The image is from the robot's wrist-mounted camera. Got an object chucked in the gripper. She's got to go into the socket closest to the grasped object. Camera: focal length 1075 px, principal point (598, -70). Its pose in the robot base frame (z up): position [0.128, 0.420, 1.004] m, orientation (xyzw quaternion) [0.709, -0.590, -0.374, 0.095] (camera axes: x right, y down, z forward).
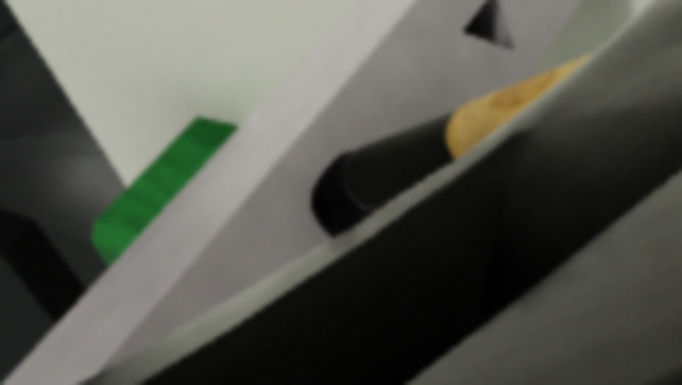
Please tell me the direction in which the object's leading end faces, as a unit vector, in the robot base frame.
[-0.63, 0.76, 0.16]

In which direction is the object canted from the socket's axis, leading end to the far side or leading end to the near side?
Near side

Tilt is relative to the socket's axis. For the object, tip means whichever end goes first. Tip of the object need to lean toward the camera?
No

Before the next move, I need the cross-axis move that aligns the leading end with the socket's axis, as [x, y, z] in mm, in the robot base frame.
[-1.0, -0.9, 1.5]

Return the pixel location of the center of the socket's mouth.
(356, 200)

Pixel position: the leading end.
(363, 180)

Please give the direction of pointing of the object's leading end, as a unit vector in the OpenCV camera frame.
[-0.77, 0.36, 0.53]

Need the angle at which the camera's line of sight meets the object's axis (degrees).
42°

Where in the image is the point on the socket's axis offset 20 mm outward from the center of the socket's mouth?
(458, 168)

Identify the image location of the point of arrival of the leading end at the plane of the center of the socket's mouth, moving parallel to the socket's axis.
(356, 182)
